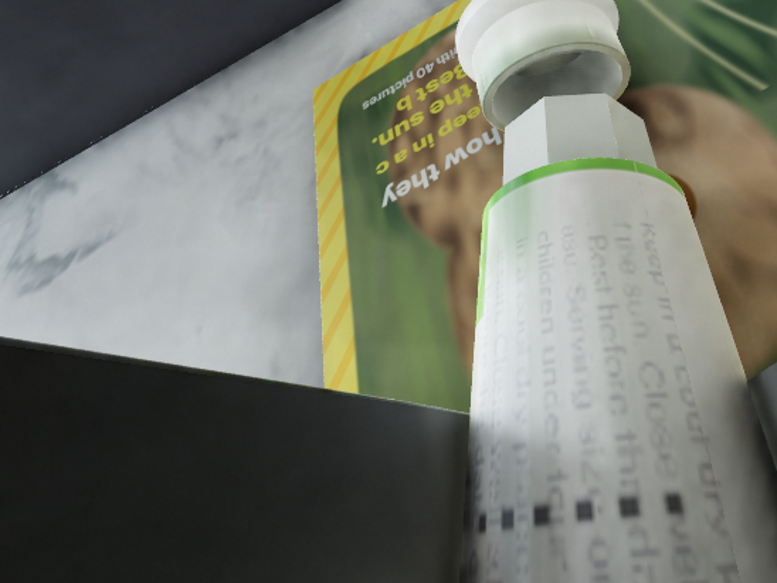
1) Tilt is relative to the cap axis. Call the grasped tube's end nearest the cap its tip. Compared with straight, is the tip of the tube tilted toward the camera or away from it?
The tip is tilted 13.4° away from the camera.
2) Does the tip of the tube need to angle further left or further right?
Further left
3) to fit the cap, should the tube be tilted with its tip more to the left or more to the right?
left
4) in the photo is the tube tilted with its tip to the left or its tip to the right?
right
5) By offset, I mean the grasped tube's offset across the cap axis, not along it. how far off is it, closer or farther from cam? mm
closer, 2.5 mm
